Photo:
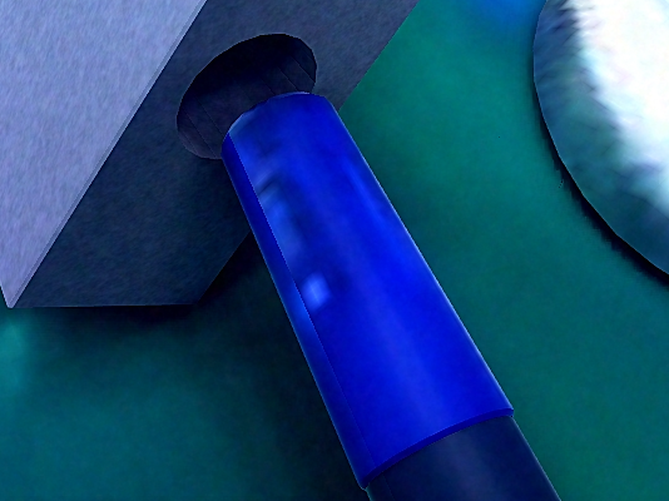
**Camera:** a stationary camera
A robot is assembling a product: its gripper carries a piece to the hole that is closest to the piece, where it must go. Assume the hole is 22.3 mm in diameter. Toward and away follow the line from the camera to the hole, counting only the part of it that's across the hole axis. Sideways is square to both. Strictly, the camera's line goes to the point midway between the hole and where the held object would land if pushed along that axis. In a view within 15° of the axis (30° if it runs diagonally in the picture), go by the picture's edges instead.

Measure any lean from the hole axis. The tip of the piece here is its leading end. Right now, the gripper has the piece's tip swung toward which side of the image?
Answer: Right

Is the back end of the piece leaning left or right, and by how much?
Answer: Left, 9.7°

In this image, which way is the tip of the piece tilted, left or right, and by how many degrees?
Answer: Right, 9.7 degrees

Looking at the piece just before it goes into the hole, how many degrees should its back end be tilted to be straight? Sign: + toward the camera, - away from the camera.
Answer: +4.5°
